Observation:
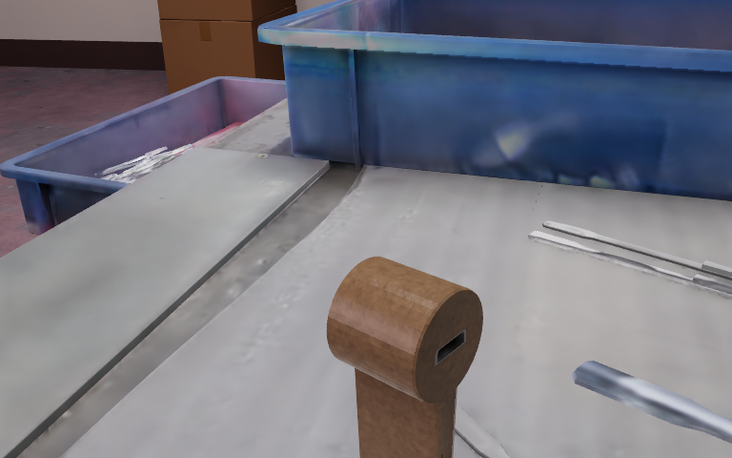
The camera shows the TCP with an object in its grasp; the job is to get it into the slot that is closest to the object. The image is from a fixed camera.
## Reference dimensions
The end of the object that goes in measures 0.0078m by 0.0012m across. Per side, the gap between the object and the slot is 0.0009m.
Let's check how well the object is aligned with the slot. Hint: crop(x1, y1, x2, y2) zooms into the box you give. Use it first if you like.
crop(282, 8, 732, 458)
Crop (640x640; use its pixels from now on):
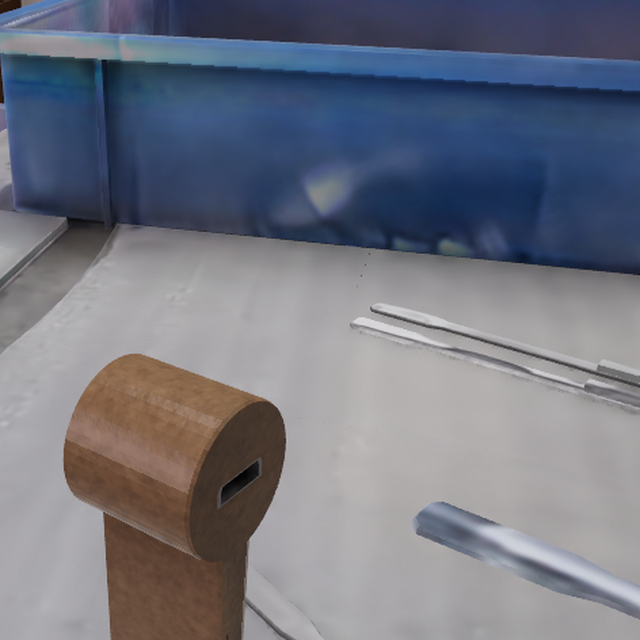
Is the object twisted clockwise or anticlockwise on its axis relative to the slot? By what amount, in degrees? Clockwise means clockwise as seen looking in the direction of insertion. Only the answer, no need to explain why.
3° clockwise
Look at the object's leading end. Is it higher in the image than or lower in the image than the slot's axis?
Higher
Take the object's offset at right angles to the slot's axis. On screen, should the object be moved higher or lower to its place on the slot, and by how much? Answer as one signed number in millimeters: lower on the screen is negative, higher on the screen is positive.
-5.4 mm
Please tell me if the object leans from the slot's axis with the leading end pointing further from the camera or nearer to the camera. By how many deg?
0°
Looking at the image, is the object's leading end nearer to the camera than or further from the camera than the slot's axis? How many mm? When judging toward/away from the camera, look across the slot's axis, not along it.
0.2 mm further
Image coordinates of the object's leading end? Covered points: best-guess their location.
(420, 512)
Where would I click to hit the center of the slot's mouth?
(240, 481)
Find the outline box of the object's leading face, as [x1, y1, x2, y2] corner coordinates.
[406, 497, 433, 528]
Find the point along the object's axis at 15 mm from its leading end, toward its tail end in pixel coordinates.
(536, 559)
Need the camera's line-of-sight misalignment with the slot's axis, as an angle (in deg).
63
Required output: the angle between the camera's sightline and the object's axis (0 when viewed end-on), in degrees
73
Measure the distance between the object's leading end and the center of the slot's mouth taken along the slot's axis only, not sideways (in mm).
25.5
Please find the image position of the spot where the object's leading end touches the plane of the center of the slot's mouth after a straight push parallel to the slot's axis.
(254, 446)
